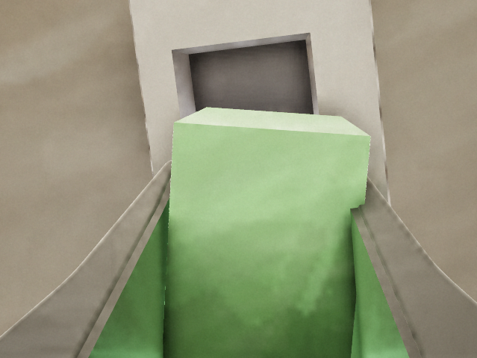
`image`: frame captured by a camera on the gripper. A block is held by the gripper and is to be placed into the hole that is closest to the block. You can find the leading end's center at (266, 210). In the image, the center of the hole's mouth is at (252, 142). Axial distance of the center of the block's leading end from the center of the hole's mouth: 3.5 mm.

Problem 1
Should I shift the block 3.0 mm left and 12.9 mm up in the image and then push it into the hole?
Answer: Not yet. Roll the block 10.6° counterclockwise, as seen from its back end. Then make that move, and guide it straight in.
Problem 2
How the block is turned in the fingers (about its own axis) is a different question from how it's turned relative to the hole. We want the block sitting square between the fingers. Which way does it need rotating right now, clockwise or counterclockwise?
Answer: It needs rotating counterclockwise, by 6.1°.
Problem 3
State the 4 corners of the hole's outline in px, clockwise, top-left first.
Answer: (171, 49), (310, 32), (331, 233), (197, 247)
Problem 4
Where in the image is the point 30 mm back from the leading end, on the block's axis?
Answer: (262, 256)
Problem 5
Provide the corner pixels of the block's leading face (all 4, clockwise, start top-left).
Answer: (206, 107), (341, 116), (325, 310), (195, 299)
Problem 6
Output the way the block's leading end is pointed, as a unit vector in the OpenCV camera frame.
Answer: [0.05, -0.11, 0.99]
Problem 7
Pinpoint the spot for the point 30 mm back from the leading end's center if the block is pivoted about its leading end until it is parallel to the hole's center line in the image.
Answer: (261, 255)
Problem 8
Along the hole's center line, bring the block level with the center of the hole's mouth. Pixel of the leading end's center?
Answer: (267, 206)
